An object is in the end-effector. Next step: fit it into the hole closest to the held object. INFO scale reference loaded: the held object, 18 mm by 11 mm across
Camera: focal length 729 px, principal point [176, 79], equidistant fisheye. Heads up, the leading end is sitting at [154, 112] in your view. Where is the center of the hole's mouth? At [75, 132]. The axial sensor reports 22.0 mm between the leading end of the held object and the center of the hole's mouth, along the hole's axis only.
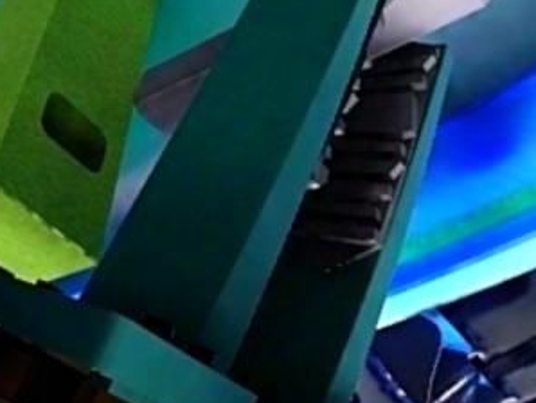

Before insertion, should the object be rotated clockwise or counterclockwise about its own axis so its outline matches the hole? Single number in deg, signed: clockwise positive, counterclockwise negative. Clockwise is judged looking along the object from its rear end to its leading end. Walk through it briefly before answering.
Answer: Across its leading end, its midline runs from [153, 95] to [154, 129]
Matched to the hole, that would run from [156, 97] to [151, 127]
So it's rolled about 10° counterclockwise
Answer: 10

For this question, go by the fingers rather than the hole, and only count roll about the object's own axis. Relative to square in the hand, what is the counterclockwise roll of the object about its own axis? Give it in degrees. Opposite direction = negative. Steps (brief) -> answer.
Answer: Across its leading end, its midline runs from [153, 95] to [154, 129]
Square in the fingers, that would run from [155, 96] to [152, 127]
So it's rolled about 7° counterclockwise
Answer: 7

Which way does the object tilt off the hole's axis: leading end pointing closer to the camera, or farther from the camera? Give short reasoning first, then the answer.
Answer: Leading end at [154, 112]
10 mm back along its center line: [192, 94]
If it were straight, that would be at [190, 94]
The difference has a component of 1.4 px farther from the camera
At about 2.32 px/mm, that's 1.4 / 2.32 = 0.6 mm
Its rear end leans asin(0.6 / 10) = 3° that way, so its leading end points closer to the camera
Answer: Closer
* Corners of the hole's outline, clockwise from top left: [52, 85], [109, 137], [99, 178], [37, 127]
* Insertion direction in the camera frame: [-0.78, 0.39, 0.49]
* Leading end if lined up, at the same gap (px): [147, 96]
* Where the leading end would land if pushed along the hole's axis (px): [81, 147]
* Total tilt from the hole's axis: 3 deg
